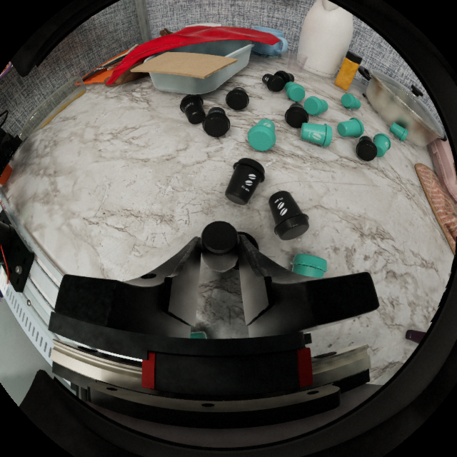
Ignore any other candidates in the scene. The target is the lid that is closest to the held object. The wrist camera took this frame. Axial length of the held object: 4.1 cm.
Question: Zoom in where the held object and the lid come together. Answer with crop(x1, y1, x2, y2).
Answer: crop(160, 200, 300, 340)
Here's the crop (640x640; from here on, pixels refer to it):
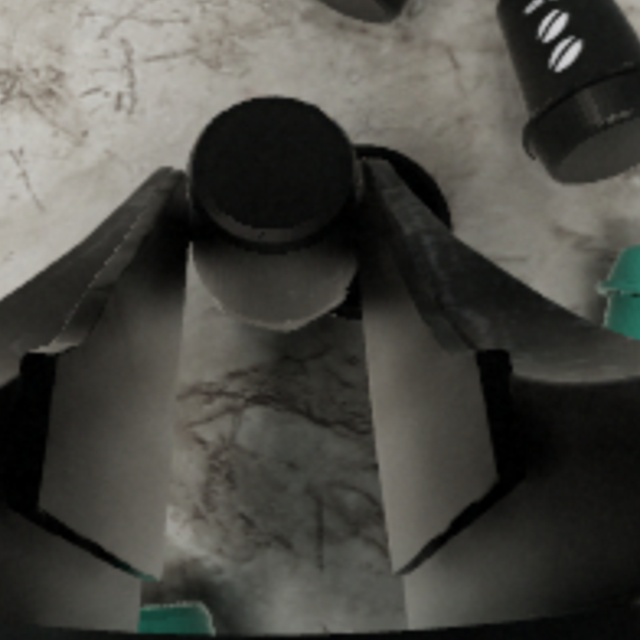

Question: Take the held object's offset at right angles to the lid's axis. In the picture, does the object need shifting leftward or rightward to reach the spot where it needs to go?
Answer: It needs shifting rightward.

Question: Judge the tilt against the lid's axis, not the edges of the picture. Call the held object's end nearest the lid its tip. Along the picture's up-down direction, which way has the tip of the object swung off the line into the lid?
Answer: Downward

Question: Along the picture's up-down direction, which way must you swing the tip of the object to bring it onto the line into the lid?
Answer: Upward

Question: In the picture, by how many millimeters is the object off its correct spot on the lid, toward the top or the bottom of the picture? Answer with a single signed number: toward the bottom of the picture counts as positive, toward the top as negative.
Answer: +6.9 mm

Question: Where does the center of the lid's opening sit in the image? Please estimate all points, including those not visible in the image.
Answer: [363, 228]

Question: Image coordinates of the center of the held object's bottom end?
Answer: [277, 253]

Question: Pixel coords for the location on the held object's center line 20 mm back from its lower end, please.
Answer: [275, 216]

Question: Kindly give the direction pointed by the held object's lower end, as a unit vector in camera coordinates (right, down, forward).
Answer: [-0.02, 0.44, 0.90]

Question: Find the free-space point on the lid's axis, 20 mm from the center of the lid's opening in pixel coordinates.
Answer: [372, 201]

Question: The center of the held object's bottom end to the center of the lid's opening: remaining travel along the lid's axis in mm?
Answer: Hard to tell when looking along the axis: about 0 to 13 mm. A look from the side would help.

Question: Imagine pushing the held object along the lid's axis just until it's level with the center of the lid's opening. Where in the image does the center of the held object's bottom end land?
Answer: [277, 262]
